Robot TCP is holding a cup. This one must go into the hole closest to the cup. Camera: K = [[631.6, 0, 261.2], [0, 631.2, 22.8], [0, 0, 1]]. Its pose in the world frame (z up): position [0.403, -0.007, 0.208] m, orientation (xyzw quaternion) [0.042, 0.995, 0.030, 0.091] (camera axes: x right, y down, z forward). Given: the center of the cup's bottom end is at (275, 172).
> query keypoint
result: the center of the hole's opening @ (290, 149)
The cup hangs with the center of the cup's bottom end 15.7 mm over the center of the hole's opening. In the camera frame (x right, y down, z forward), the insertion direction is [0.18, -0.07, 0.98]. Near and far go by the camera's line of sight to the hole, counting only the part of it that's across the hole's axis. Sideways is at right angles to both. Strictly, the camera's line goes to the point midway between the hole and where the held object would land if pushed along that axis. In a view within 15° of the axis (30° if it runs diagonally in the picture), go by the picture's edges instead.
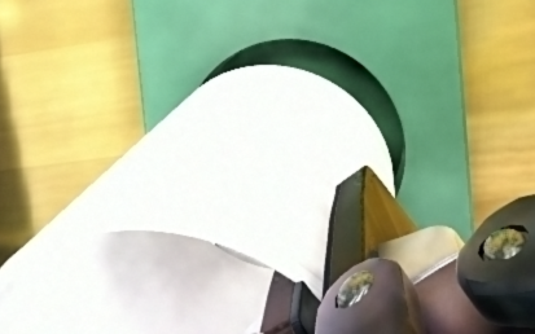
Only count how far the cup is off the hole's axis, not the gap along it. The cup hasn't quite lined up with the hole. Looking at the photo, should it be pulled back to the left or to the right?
It should be pulled back to the right.
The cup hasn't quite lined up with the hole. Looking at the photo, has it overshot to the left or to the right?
It has overshot to the left.
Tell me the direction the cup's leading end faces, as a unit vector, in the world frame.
[-0.05, -0.18, -0.98]
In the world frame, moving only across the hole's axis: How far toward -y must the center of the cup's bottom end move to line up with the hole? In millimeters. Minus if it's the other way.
2.0
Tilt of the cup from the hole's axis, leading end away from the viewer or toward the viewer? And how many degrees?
toward, 11°
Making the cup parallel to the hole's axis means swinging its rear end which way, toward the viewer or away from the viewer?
toward
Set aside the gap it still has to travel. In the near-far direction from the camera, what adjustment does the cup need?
Move it nearer the camera.
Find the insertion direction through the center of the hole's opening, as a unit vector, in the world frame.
[0.00, 0.00, -1.00]
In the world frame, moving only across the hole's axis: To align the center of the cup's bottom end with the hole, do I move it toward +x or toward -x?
-x
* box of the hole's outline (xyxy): [183, 39, 405, 258]
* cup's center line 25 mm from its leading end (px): (256, 221)
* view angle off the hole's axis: 17°
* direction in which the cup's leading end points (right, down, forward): [0.21, -0.25, 0.95]
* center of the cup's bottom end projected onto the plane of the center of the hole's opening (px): (283, 156)
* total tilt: 11°
